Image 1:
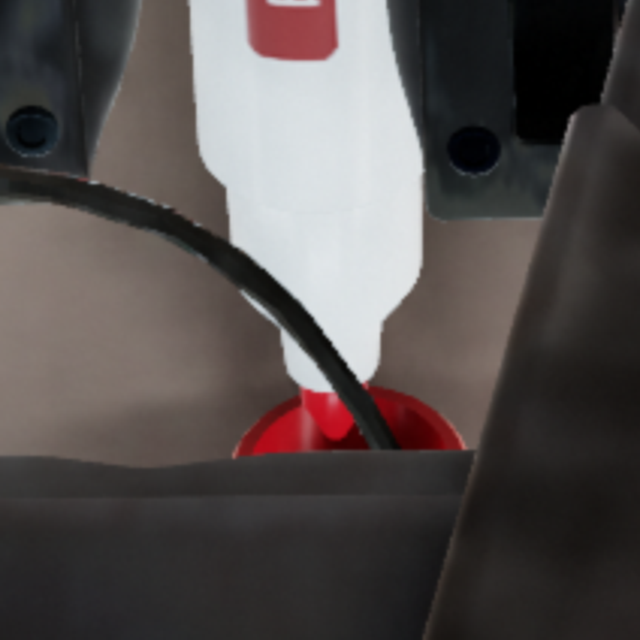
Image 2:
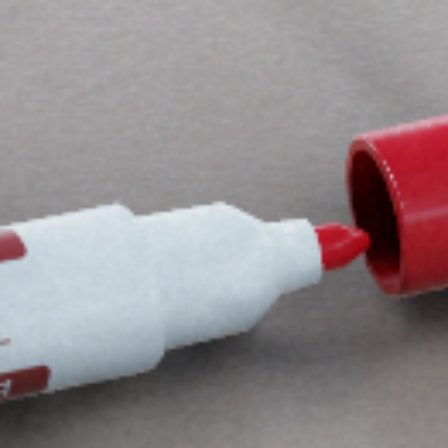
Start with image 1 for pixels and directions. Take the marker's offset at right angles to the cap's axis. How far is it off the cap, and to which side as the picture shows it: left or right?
0.8 mm to the left
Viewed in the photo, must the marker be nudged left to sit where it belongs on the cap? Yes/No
No
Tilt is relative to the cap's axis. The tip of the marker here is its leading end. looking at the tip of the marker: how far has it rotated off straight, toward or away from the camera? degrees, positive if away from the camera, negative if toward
+2°
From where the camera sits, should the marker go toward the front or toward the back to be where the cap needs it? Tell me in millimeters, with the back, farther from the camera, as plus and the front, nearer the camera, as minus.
-1.8 mm
